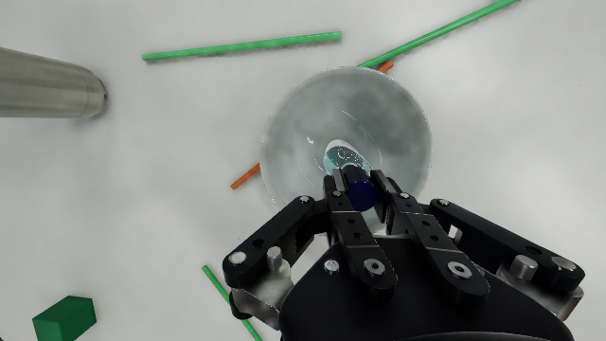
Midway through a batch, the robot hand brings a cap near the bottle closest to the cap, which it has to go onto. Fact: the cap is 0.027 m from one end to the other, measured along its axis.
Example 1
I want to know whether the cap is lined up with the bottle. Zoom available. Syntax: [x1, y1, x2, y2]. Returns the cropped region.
[310, 130, 410, 230]
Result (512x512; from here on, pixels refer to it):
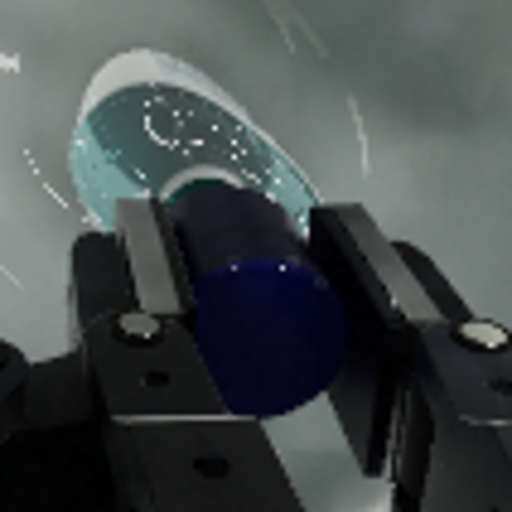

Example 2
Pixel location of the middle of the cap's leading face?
[221, 256]

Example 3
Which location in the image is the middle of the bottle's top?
[204, 212]

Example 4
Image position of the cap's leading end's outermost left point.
[142, 257]

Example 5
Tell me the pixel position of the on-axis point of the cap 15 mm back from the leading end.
[240, 303]

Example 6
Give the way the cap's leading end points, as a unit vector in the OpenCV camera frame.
[0.03, -0.40, 0.92]

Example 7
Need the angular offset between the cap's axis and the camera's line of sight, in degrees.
28

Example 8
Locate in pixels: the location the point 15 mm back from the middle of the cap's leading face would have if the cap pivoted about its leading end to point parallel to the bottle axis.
[231, 282]

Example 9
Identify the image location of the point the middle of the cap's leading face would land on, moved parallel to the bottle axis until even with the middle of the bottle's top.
[214, 236]

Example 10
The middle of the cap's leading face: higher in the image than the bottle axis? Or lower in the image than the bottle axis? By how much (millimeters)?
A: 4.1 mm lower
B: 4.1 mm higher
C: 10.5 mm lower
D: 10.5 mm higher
A

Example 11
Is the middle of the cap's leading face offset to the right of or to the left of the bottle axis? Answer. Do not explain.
right

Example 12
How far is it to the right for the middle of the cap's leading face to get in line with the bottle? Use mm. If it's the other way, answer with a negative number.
-1.7

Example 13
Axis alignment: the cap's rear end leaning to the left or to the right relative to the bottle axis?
right

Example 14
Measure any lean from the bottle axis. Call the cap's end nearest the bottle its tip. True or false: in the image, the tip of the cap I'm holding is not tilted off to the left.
False

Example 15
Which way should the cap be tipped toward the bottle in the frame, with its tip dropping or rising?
dropping

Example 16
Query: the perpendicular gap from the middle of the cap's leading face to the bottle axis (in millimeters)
4.4
